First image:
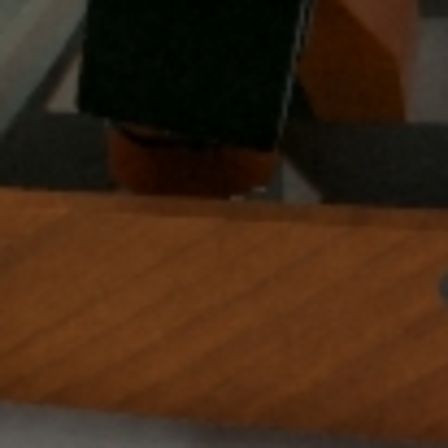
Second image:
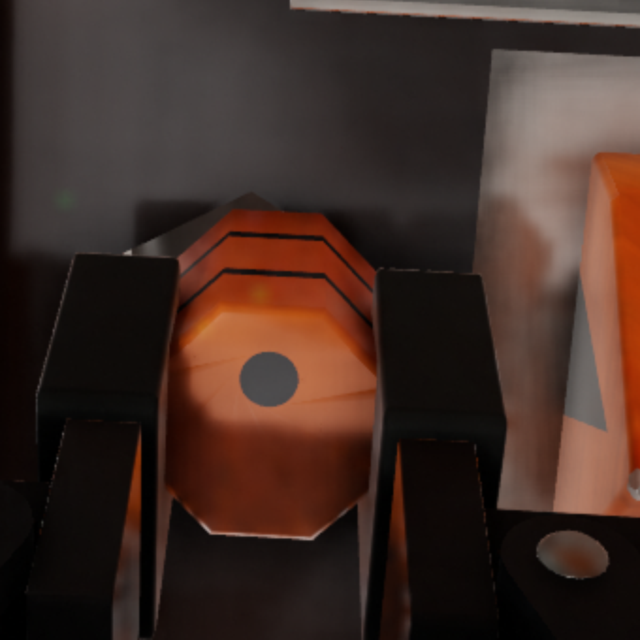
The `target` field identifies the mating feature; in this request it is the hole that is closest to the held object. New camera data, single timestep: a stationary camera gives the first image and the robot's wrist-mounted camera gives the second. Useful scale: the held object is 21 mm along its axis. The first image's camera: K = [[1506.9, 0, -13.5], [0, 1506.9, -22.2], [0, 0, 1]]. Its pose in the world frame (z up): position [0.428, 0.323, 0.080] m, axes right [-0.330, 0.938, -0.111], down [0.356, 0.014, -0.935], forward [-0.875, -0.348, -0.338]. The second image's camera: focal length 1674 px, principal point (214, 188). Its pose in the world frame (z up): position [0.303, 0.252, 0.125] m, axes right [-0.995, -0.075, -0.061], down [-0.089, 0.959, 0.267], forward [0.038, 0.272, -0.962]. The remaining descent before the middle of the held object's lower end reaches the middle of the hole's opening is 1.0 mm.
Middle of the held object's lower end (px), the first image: (195, 170)
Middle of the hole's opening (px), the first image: (214, 191)
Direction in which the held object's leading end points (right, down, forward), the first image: [0.12, 0.94, 0.33]
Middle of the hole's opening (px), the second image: (244, 329)
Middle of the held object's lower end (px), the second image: (272, 309)
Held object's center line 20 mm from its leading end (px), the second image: (266, 420)
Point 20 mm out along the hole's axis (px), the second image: (230, 443)
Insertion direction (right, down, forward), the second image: [0.06, -0.27, 0.96]
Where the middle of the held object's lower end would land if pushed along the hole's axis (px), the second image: (272, 305)
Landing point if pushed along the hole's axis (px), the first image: (196, 180)
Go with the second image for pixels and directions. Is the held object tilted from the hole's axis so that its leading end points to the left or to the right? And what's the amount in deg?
Left, 1°
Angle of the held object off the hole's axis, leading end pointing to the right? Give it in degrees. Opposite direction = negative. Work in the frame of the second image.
-1
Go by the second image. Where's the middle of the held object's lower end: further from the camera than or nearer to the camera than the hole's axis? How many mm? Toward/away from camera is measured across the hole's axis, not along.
Nearer, 2.1 mm
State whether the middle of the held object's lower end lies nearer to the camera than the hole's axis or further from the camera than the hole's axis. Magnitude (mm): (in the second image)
Nearer, 2.1 mm
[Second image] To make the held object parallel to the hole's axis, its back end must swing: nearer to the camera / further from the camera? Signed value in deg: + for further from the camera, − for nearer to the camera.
0
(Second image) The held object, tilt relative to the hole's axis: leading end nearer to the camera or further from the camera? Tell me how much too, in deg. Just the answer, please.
0°
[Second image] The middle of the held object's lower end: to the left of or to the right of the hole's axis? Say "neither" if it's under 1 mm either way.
Right
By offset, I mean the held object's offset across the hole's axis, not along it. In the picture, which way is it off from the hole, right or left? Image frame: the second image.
right
